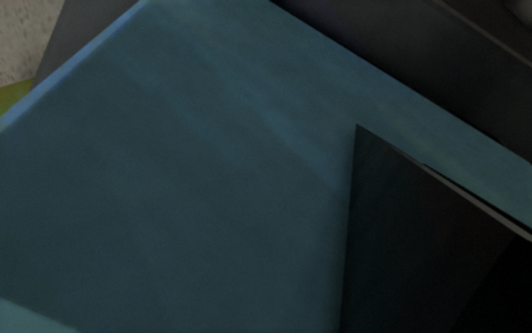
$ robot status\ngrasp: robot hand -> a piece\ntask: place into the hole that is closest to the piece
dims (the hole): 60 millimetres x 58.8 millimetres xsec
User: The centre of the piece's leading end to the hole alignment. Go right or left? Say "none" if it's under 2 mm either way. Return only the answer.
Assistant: none

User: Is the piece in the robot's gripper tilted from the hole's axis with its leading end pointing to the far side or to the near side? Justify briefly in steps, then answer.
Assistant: Leading end at (273, 206)
20 mm back along its center line: (265, 296)
If it were straight, that would be at (282, 299)
The difference has a component of 4.4 px to the near side
At about 5.69 px/mm, that's 4.4 / 5.69 = 0.8 mm
Its tail end leans asin(0.8 / 20) = 2° that way, so its leading end points to the far side
So: Far side

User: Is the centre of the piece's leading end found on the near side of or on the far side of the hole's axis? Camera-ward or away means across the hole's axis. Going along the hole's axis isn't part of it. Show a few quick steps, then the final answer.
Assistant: Leading end at (273, 206), hole at (269, 198)
Gap along the axis ≈ 8.0 mm
Pushed straight in, it lands at (270, 178)
Its miss has a component of 20.1 px to the near side
Scale that way ≈ 4.75 px/mm
Offset = 20.1 / 4.75 = 4.2 mm
So: Near side

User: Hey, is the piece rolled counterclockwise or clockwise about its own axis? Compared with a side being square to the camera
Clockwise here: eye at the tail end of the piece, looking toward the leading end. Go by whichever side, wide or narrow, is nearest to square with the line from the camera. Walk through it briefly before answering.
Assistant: Across its leading end, its midline runs from (111, 121) to (413, 280)
Square to the camera, that would run from (99, 191) to (449, 221)
So it's rolled about 27° clockwise
So: Clockwise

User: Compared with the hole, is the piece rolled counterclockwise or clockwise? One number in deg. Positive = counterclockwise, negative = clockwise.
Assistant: 1

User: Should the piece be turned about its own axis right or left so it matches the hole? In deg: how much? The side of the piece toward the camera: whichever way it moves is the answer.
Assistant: Right, 1°

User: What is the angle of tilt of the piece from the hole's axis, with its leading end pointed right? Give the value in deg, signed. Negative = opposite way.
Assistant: 6

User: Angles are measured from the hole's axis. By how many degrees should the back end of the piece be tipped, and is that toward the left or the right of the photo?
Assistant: 6°, toward the right.

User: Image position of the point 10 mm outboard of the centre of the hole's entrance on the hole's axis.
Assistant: (272, 235)

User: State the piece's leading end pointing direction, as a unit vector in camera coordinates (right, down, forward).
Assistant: [0.06, -0.50, 0.86]
